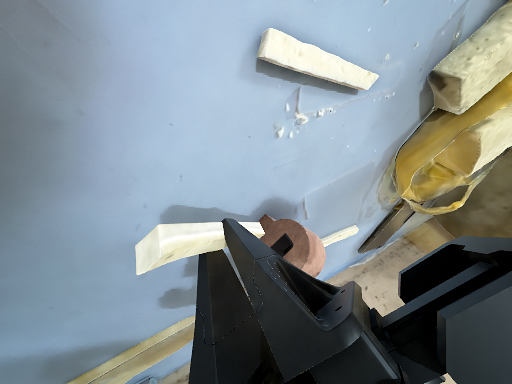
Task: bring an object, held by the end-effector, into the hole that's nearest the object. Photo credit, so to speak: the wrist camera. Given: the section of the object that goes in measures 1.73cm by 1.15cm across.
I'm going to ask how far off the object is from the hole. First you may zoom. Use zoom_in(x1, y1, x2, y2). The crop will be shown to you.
zoom_in(170, 140, 320, 290)
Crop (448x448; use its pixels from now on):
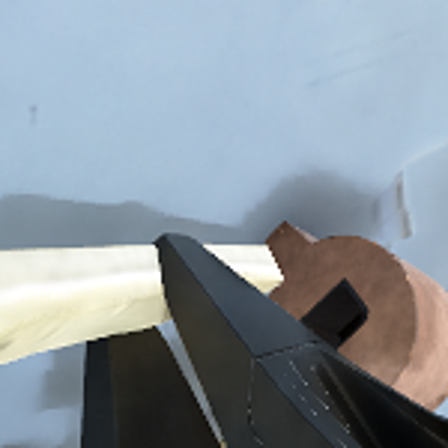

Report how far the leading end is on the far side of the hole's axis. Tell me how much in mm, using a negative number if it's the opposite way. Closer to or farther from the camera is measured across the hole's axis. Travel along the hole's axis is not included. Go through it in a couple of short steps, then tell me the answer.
Leading end at x=256, y=276, hole at x=333, y=319
Gap along the axis ≈ 35.9 mm
Pushed straight in, it lands at x=320, y=302
Its miss has a component of 17.3 px to the far side
Scale that way ≈ 2.66 px/mm
Offset = 17.3 / 2.66 = 6.5 mm
Answer: 6.5

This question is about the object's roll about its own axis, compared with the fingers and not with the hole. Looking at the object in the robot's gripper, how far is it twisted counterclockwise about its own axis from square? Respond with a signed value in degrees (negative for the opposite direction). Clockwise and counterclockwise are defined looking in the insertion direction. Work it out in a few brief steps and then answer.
Across its leading end, its midline runs from x=246, y=258 to x=265, y=294
Square in the fingers, that would run from x=245, y=260 to x=267, y=293
So it's rolled about 7° clockwise
Answer: -7

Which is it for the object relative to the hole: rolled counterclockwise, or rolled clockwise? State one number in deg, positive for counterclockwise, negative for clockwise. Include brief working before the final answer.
Across its leading end, its midline runs from x=246, y=258 to x=265, y=294
Matched to the hole, that would run from x=243, y=261 to x=268, y=292
So it's rolled about 12° clockwise
Answer: -12

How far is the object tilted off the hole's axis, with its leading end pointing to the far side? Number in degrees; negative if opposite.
17

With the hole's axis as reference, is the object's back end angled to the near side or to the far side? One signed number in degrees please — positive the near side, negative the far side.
17

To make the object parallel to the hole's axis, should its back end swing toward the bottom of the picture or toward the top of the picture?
up

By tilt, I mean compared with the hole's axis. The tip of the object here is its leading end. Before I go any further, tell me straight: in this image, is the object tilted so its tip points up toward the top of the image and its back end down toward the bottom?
Yes

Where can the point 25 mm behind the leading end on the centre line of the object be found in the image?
x=213, y=282

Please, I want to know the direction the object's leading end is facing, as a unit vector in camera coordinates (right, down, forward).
[0.42, 0.13, 0.90]

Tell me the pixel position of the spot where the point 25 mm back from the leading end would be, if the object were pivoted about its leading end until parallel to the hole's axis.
x=198, y=252
